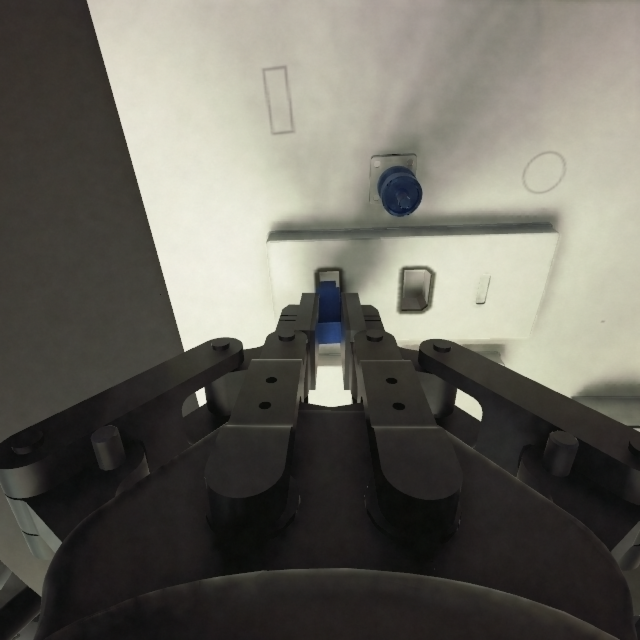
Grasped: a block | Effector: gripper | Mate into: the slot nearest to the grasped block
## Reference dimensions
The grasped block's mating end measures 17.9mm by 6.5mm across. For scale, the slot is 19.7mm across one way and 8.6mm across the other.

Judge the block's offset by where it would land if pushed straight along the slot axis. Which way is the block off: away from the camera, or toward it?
away
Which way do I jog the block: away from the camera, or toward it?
toward
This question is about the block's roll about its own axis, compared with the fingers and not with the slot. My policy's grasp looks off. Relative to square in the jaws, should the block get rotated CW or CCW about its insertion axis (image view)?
CW
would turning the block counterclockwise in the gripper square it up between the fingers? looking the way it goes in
no
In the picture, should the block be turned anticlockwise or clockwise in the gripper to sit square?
clockwise
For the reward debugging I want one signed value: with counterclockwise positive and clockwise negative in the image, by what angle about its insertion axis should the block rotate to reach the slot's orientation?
-4°
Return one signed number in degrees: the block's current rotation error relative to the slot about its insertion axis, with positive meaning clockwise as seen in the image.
-4
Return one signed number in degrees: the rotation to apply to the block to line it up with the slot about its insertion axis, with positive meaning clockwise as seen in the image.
4
